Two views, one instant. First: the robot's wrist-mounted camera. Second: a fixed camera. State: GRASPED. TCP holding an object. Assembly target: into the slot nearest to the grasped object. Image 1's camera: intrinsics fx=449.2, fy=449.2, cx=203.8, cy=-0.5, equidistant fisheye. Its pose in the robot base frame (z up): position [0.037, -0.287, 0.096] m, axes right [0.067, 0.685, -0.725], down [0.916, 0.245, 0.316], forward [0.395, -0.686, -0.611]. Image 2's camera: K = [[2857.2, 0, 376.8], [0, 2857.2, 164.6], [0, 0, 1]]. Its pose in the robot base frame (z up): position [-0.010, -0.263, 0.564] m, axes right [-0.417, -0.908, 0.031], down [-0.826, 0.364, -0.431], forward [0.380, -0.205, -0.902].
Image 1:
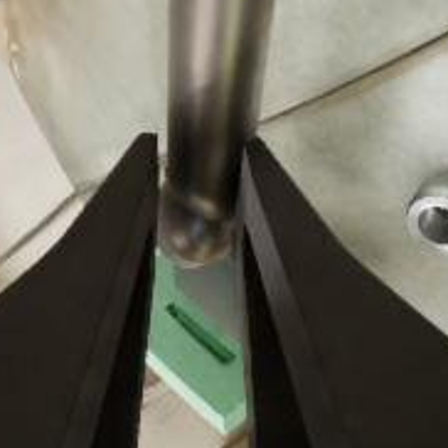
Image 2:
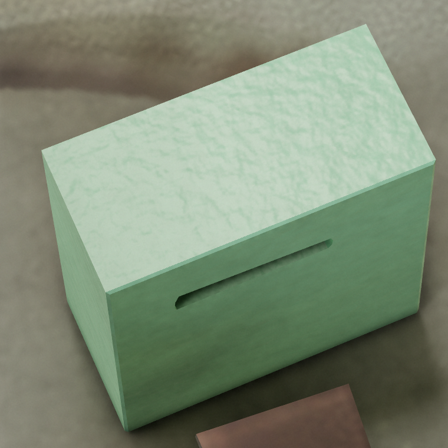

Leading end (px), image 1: [209, 315]
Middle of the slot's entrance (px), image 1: [197, 333]
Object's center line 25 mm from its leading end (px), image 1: [212, 275]
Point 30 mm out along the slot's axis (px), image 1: [189, 295]
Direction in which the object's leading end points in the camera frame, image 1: [-0.03, 0.91, 0.41]
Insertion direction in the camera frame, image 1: [0.07, 0.92, 0.39]
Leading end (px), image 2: [272, 409]
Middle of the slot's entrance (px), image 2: [254, 272]
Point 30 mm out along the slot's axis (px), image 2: [317, 405]
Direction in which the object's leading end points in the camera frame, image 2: [-0.35, -0.87, 0.34]
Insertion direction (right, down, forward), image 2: [-0.42, -0.83, 0.38]
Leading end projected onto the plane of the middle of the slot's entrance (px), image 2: [215, 288]
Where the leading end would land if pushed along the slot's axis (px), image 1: [214, 347]
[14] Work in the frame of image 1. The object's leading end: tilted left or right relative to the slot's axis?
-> Left
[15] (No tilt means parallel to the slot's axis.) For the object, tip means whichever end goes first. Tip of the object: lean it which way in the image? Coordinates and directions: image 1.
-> Right
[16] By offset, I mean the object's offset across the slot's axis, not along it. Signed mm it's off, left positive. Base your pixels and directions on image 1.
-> -4.7 mm
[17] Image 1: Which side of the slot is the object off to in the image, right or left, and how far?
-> Right, 4.7 mm
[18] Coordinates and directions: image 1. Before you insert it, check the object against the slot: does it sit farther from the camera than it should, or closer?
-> Closer
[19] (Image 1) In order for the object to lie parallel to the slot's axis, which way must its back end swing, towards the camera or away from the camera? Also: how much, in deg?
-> 1° away
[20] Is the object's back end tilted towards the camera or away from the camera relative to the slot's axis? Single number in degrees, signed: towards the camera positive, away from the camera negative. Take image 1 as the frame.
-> +1
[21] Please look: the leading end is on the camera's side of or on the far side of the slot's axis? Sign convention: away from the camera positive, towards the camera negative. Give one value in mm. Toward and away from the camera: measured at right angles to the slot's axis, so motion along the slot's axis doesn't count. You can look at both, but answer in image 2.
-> -1.2
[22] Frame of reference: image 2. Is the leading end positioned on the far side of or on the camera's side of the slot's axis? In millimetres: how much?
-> 1.2 mm to the camera's side
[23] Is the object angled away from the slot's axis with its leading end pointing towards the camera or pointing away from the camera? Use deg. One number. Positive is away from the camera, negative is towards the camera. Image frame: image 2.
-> -3
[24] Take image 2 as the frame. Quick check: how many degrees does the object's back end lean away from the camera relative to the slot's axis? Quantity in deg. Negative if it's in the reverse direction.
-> +3
